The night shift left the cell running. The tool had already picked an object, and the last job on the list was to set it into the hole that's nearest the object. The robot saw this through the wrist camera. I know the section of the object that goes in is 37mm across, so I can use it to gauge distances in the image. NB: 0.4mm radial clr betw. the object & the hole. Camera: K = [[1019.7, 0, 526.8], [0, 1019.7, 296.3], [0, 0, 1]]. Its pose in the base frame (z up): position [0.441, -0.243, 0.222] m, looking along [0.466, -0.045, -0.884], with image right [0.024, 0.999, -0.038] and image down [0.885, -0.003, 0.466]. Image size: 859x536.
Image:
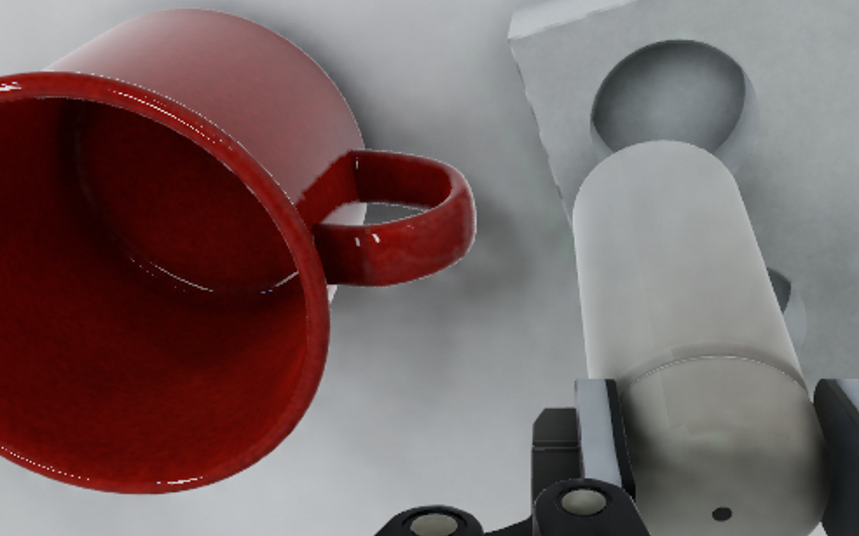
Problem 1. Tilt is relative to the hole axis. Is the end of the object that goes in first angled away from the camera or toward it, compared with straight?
toward

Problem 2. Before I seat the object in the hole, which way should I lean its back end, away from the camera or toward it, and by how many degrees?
Toward the camera, by 11 degrees.

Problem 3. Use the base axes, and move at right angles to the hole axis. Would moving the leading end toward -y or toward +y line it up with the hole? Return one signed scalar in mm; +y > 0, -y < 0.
5

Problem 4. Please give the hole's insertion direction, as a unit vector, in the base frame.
[0.00, 0.00, -1.00]

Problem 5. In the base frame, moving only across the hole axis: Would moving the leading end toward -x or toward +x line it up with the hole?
-x

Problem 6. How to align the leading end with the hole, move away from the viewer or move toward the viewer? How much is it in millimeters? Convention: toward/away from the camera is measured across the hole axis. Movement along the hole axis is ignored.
14 mm toward

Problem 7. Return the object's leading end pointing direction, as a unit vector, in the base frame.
[-0.18, -0.05, -0.98]

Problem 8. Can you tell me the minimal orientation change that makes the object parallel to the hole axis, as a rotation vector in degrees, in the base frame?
[3, -11, 0]

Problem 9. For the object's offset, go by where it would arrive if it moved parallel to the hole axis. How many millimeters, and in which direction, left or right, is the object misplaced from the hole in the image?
8 mm, left

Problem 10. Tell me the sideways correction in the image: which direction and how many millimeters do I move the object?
Right, 8 mm

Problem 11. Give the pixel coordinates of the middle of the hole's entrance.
(674, 123)

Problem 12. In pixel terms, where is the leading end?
(654, 208)

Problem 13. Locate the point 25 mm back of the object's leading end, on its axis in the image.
(669, 276)

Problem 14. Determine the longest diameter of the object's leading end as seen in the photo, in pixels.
164

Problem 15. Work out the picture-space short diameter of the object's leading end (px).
133

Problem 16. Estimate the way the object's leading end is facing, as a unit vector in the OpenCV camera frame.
[-0.02, -0.62, 0.78]

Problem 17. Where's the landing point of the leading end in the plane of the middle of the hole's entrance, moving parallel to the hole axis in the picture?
(651, 189)
